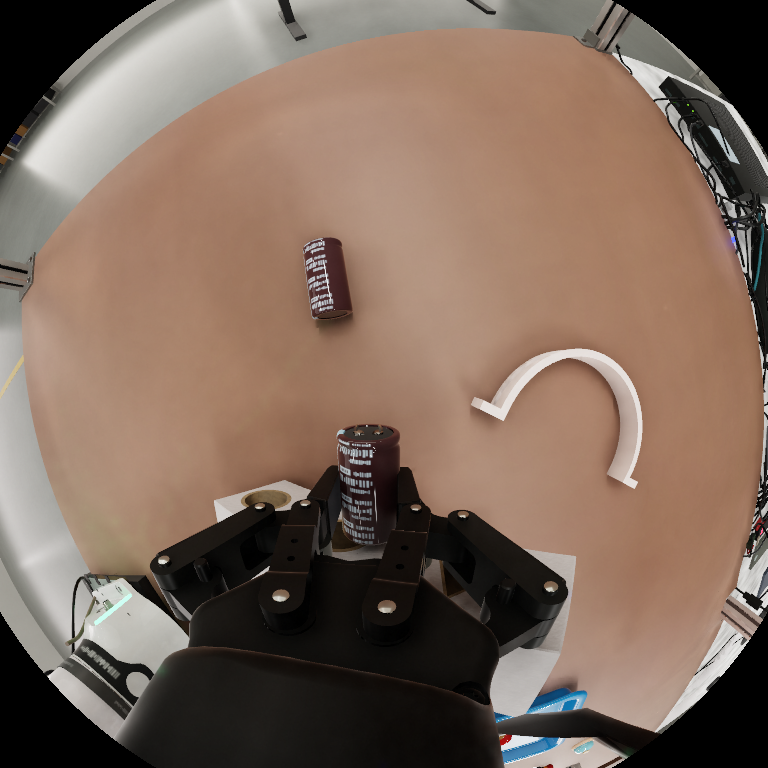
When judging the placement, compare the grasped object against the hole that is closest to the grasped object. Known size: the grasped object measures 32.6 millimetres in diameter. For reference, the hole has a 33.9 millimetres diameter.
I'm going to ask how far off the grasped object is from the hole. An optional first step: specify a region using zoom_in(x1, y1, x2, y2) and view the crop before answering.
zoom_in(260, 380, 480, 600)
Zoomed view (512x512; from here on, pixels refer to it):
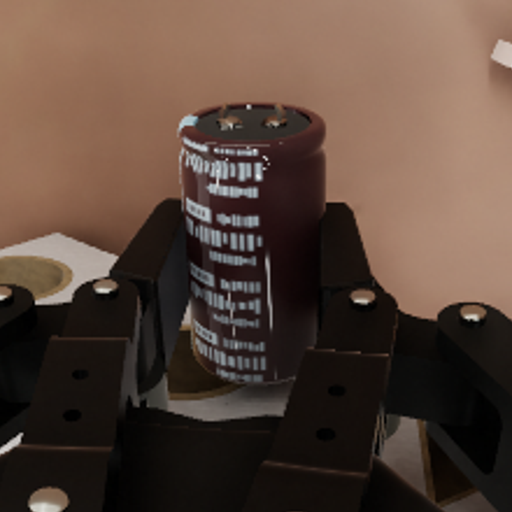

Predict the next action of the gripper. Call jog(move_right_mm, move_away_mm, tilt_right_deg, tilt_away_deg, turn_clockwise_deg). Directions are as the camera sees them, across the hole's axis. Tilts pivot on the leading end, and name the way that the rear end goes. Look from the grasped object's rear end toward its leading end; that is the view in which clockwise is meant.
jog(-18.5, 6.1, 1, 6, 0)

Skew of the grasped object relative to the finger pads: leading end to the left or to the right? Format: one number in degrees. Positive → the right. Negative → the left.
0
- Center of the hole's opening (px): [185, 359]
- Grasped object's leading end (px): [258, 347]
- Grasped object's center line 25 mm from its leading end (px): [255, 263]
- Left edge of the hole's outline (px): [121, 358]
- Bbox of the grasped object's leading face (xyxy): [193, 313, 323, 387]
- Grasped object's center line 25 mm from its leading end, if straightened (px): [256, 258]
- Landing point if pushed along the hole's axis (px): [258, 369]
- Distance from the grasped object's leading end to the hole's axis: 19.5 mm
